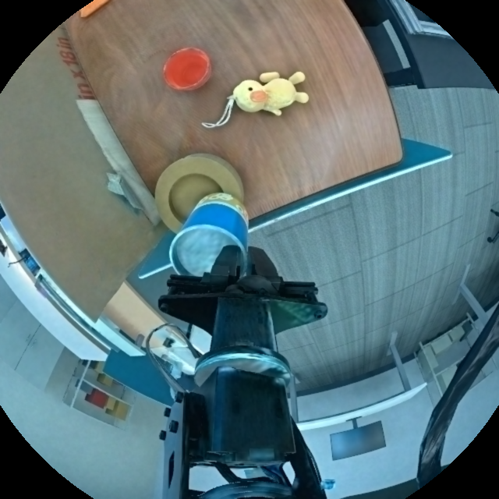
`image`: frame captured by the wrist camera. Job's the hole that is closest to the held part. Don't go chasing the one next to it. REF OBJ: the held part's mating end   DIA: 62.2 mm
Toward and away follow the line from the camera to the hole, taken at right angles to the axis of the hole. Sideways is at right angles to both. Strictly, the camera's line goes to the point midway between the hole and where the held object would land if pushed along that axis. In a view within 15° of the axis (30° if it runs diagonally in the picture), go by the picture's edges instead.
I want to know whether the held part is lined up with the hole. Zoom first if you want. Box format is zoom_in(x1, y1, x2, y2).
zoom_in(130, 130, 300, 300)
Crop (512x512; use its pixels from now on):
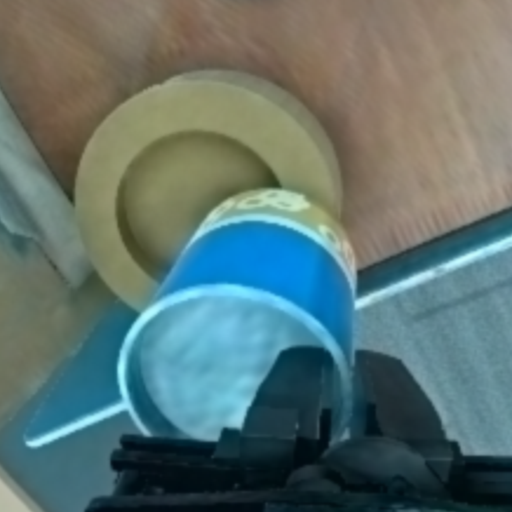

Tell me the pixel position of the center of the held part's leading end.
(272, 267)

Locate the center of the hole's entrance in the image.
(199, 218)

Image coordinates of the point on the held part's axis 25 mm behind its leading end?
(262, 299)

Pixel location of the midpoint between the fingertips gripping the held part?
(342, 387)

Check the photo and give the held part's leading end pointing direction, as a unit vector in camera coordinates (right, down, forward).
[0.02, -0.56, 0.83]

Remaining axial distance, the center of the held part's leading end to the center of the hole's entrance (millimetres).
2.7 mm

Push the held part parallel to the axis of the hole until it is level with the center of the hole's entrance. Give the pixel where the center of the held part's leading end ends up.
(274, 264)

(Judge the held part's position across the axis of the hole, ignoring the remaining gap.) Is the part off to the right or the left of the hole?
It's off to the right.

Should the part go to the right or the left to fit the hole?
It should go to the left.

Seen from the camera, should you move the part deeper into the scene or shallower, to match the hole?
Shallower

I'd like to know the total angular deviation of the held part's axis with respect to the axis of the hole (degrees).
0
